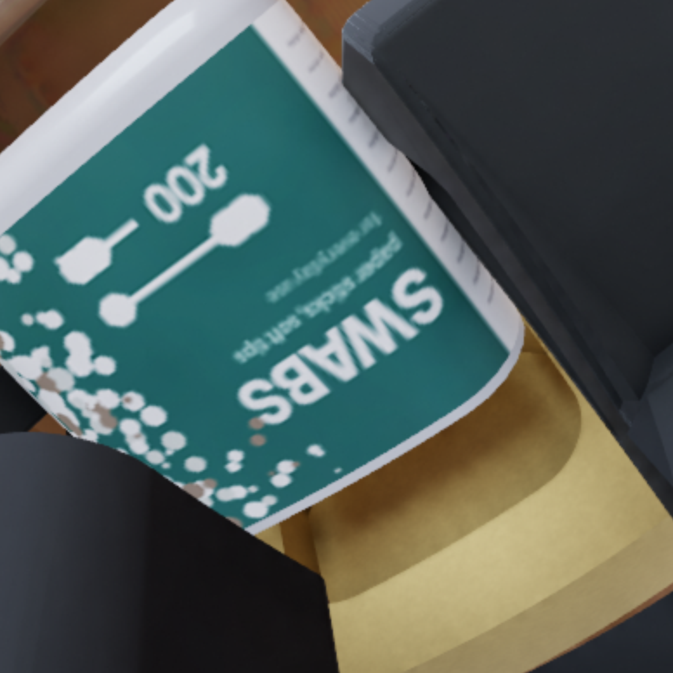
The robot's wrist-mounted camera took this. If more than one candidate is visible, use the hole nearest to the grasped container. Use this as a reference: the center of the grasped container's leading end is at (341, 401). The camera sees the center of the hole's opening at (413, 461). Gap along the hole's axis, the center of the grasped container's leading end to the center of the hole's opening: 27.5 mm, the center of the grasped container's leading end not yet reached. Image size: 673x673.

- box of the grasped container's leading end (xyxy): [189, 260, 522, 546]
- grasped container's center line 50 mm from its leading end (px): (131, 168)
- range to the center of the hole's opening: 13.4 cm
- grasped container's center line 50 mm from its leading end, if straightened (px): (114, 201)
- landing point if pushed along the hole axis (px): (424, 468)

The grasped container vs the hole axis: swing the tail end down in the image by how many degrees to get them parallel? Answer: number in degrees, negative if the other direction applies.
6

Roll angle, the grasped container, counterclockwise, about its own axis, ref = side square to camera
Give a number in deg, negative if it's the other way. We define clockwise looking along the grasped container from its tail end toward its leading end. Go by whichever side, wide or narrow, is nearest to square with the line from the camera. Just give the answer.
-20

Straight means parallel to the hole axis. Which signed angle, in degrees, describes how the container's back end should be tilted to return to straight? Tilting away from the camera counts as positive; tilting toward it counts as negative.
-11°

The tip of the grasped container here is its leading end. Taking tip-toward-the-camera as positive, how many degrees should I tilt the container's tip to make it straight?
-11 degrees

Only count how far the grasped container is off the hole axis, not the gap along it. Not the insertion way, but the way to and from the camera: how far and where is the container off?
3.4 mm too close to the camera

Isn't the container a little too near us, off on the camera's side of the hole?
Yes
